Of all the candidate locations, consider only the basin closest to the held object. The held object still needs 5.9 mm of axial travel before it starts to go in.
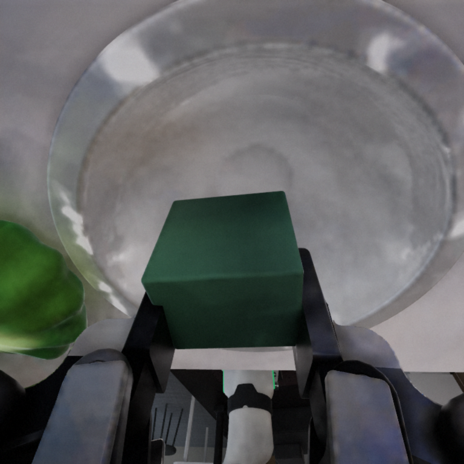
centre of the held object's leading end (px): (233, 231)
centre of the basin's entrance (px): (257, 254)
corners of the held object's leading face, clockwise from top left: (172, 199), (284, 189), (285, 259), (192, 264)
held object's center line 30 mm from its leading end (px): (229, 299)
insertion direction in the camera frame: [0.03, -0.62, 0.78]
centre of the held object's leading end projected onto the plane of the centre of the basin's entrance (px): (233, 222)
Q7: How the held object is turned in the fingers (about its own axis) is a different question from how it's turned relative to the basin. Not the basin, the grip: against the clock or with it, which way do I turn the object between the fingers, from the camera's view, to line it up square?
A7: with
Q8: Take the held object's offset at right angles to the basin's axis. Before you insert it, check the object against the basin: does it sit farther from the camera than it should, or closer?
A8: Closer
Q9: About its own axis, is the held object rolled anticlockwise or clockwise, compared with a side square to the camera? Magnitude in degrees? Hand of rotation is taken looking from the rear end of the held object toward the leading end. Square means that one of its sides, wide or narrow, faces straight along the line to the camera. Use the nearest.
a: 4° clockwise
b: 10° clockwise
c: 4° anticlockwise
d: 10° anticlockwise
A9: d
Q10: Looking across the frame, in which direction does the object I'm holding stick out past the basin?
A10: To the left.
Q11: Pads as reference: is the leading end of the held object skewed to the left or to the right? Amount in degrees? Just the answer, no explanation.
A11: 0°
